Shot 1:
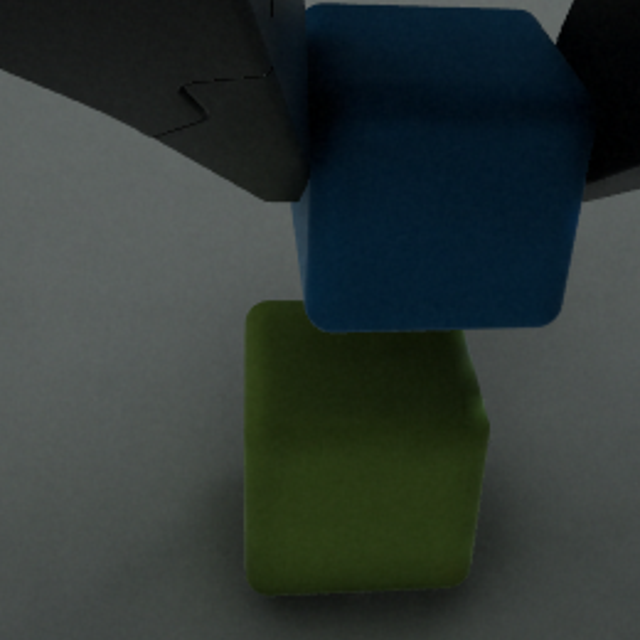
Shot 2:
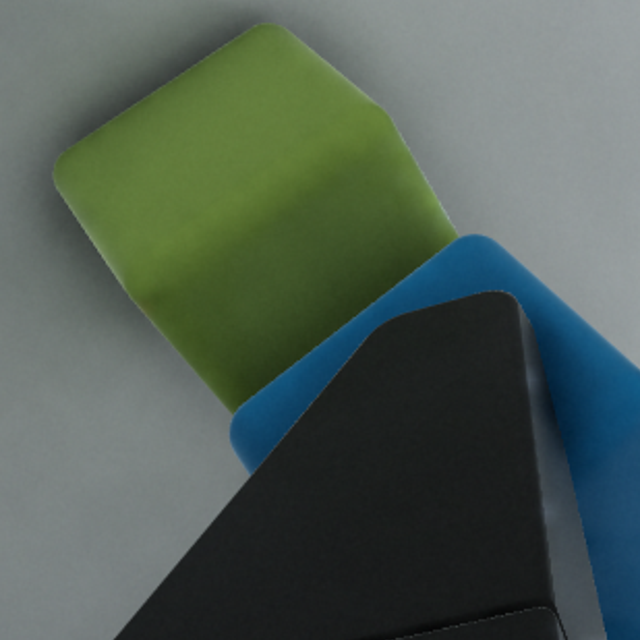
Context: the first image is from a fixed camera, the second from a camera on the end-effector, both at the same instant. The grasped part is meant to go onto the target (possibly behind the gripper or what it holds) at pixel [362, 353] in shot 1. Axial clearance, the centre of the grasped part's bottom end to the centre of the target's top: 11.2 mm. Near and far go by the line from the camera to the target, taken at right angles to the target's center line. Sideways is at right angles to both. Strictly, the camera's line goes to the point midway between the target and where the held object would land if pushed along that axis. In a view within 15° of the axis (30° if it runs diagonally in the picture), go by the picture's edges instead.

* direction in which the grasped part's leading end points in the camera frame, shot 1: [-0.09, 0.84, 0.53]
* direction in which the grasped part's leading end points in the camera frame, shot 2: [-0.57, -0.47, 0.67]
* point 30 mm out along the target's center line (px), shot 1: (377, 112)
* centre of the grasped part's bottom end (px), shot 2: (415, 405)
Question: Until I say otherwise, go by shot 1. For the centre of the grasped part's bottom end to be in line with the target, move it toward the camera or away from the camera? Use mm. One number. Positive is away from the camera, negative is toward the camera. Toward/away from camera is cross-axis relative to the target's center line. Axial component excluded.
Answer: -0.5
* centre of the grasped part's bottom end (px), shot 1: (417, 272)
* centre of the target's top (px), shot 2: (334, 300)
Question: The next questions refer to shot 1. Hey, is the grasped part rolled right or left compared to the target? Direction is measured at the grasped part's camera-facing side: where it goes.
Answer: right
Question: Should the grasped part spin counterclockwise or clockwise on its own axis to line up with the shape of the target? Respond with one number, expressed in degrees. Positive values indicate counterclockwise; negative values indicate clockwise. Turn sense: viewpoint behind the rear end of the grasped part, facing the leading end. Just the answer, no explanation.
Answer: -2
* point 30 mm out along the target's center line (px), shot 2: (504, 490)
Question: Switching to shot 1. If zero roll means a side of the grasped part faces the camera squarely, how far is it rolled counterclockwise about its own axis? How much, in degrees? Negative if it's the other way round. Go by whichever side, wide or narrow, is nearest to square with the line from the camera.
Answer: +12
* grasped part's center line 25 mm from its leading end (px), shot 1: (439, 57)
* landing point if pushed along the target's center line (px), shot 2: (359, 342)
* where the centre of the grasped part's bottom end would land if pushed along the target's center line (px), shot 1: (410, 354)
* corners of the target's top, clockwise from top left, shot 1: (250, 294), (454, 292), (490, 420), (250, 426)
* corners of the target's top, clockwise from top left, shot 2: (131, 290), (386, 112), (500, 308), (287, 471)
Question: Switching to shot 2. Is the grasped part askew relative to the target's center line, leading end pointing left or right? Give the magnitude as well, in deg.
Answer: 0 deg
